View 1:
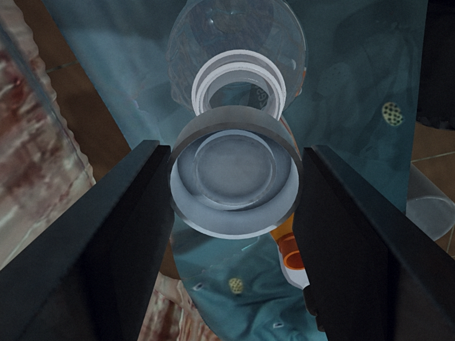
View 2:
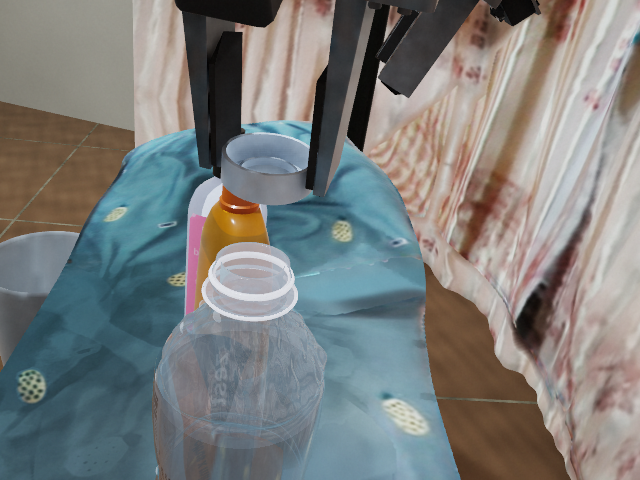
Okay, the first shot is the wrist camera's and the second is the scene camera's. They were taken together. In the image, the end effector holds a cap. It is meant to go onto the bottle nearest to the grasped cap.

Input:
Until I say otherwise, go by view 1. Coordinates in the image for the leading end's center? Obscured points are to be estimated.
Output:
[234, 163]

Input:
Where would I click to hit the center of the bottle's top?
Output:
[239, 114]

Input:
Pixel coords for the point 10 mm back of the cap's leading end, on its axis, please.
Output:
[234, 183]

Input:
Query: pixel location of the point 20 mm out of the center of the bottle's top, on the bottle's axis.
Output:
[242, 141]

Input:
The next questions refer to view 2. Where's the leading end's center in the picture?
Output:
[267, 182]

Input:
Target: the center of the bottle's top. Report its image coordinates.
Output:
[253, 260]

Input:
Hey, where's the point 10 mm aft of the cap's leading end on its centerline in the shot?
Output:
[269, 158]

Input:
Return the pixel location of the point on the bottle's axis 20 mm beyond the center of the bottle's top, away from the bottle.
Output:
[257, 216]

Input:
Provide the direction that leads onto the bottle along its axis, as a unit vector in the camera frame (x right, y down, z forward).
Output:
[-0.14, 0.87, 0.47]

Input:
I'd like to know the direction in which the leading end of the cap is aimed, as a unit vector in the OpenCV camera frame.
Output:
[-0.13, 0.82, 0.56]

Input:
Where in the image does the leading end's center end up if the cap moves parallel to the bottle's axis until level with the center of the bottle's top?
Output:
[258, 265]

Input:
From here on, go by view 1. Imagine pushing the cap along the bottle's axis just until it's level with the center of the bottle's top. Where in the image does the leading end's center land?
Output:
[231, 108]

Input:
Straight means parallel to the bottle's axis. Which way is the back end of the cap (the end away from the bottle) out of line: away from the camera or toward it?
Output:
Toward it

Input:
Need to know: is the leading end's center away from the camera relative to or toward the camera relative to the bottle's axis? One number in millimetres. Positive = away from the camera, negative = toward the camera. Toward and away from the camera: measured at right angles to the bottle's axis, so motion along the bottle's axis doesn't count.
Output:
-2.8

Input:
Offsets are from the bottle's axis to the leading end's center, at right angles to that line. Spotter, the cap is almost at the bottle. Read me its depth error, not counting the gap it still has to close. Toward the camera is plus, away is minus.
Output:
+2.8 mm

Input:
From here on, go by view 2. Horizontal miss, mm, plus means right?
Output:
2.4 mm

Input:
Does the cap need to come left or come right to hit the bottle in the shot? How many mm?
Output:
Left, 2.4 mm

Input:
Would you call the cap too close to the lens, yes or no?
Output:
Yes

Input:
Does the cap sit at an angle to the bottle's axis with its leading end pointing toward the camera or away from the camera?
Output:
Away

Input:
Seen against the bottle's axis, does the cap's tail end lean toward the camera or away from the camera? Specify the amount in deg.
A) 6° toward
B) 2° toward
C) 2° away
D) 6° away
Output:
A
